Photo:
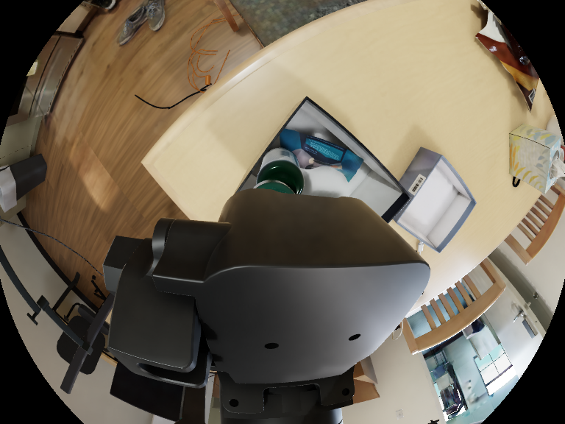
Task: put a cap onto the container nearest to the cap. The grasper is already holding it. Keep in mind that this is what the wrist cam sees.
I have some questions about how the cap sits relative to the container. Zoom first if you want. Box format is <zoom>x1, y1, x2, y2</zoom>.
<zoom>220, 150, 320, 250</zoom>
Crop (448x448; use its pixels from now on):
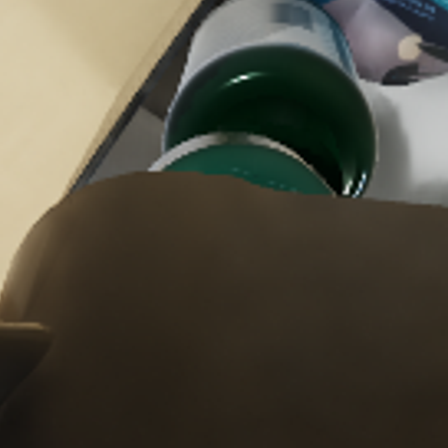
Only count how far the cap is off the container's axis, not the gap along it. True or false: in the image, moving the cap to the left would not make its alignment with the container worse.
False
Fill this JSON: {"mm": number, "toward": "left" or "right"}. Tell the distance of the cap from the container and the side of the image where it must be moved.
{"mm": 7.8, "toward": "right"}
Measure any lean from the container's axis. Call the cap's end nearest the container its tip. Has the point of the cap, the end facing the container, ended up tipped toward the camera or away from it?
Away from it
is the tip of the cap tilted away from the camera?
yes
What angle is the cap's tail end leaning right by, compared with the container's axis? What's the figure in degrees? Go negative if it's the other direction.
6.3
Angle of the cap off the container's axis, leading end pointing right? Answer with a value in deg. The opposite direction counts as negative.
-6.3
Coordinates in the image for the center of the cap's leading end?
(229, 236)
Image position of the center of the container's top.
(270, 194)
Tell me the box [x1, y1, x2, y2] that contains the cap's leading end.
[123, 131, 333, 335]
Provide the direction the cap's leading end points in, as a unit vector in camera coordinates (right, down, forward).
[-0.13, -0.29, 0.95]
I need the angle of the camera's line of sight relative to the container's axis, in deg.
22.8 degrees
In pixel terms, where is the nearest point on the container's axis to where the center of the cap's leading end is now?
(271, 236)
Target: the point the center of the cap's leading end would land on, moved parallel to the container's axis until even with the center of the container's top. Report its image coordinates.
(232, 194)
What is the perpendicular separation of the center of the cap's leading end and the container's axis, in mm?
7.8 mm
